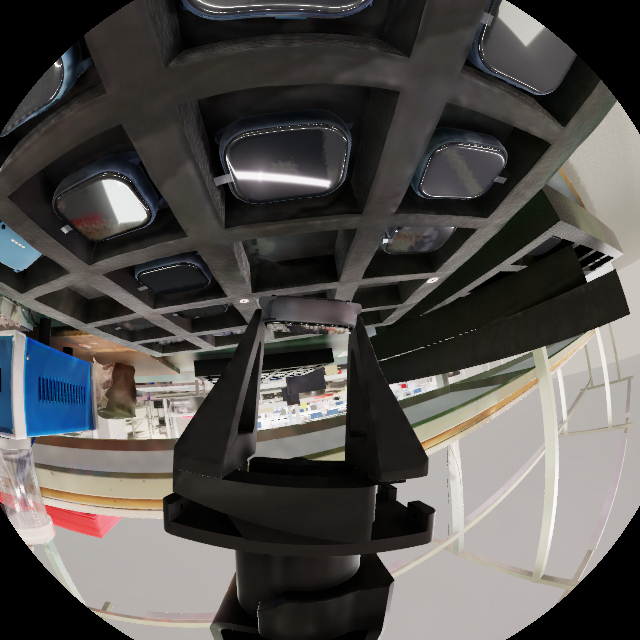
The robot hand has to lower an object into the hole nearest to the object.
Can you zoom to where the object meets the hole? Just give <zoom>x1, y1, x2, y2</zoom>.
<zoom>180, 140, 470, 430</zoom>
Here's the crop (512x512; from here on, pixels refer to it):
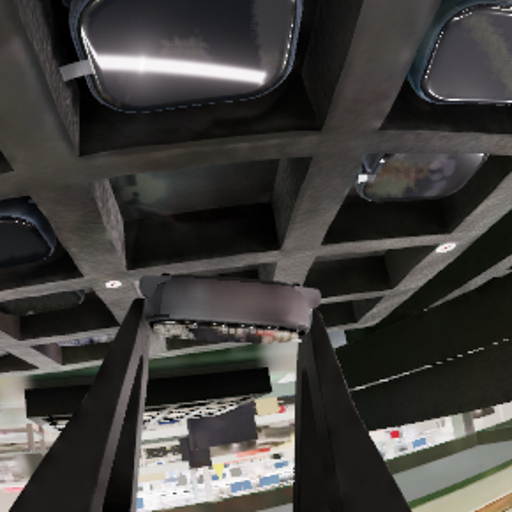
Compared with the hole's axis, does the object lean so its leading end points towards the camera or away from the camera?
towards
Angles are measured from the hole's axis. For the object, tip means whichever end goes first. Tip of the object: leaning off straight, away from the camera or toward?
Toward
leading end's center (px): (227, 286)
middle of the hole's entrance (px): (202, 221)
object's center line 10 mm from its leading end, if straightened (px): (232, 319)
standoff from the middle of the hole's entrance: 22.4 mm
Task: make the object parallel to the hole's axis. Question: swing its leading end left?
yes
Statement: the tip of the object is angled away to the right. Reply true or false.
true
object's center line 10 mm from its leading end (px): (225, 320)
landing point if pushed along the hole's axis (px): (216, 219)
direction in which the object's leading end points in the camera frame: [0.05, -0.99, 0.16]
